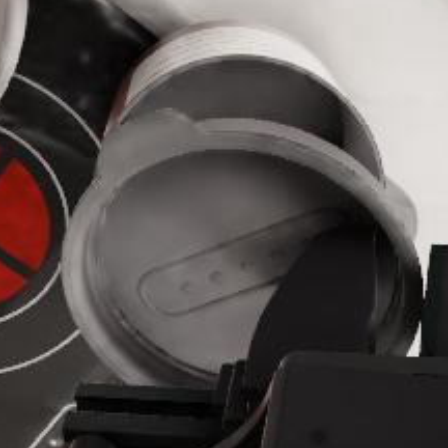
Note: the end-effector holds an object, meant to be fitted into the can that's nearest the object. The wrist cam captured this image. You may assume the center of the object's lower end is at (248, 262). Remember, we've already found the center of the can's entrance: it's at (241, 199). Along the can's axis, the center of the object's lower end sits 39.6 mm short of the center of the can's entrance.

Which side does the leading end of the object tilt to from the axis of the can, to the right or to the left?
Right

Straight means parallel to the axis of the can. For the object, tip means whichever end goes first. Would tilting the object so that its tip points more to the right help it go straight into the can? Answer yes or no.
no

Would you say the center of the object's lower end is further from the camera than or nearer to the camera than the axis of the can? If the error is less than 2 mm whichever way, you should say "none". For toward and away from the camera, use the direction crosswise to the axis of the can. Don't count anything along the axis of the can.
none

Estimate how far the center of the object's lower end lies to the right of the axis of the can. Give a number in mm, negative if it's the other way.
-0.8

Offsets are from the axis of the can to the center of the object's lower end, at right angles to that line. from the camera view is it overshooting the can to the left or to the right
to the left

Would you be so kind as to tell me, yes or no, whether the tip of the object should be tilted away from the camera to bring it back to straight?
Yes

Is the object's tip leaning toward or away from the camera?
It's leaning toward the camera.

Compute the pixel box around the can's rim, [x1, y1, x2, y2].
[97, 59, 379, 328]

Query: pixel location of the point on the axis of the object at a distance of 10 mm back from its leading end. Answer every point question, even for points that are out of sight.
(240, 293)

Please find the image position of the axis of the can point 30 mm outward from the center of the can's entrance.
(250, 246)

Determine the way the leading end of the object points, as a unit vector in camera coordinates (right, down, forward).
[0.09, -0.56, 0.82]

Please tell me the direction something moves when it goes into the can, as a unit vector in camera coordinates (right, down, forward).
[-0.13, -0.34, 0.93]

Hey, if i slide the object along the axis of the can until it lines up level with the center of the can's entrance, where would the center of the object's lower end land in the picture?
(237, 198)
